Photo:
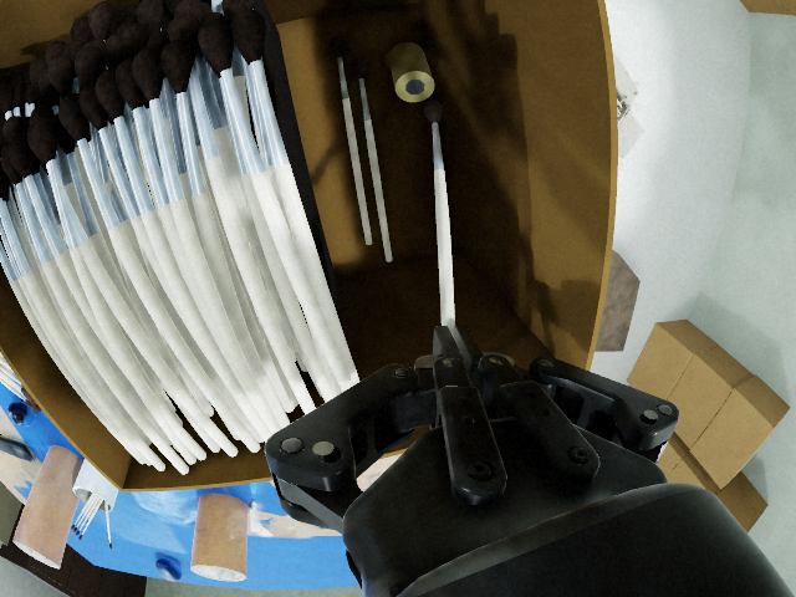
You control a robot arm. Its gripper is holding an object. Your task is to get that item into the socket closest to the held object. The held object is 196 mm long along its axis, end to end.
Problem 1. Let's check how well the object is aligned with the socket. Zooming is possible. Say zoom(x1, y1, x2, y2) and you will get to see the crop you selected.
zoom(360, 60, 490, 190)
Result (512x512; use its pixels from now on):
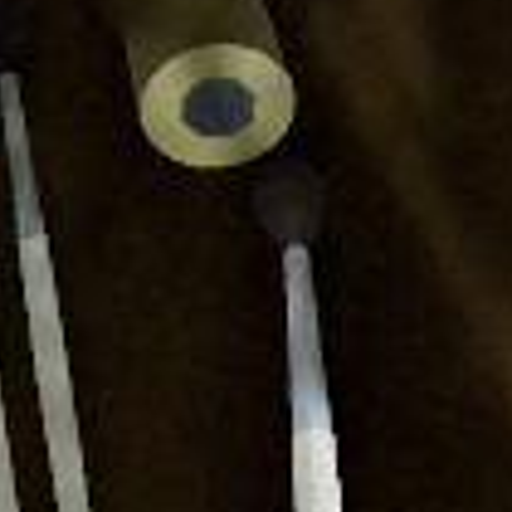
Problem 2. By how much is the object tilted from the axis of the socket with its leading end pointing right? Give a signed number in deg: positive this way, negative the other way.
7
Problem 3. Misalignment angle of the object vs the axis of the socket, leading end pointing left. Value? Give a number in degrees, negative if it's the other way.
-7
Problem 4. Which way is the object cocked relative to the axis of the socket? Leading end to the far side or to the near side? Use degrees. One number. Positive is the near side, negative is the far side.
8
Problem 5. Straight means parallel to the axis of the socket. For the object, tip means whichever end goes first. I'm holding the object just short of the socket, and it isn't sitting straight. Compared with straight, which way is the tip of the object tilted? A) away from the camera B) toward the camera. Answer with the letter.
B
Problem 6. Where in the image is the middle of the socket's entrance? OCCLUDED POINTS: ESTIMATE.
(218, 107)
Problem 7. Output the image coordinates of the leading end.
(288, 170)
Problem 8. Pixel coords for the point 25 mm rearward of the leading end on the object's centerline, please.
(298, 275)
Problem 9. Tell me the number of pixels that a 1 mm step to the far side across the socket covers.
4.3
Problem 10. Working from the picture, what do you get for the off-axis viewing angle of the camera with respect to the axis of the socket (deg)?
34
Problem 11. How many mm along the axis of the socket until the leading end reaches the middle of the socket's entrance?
23.8 mm
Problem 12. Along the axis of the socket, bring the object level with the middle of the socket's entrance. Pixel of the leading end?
(266, 99)
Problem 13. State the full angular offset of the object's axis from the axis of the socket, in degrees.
11
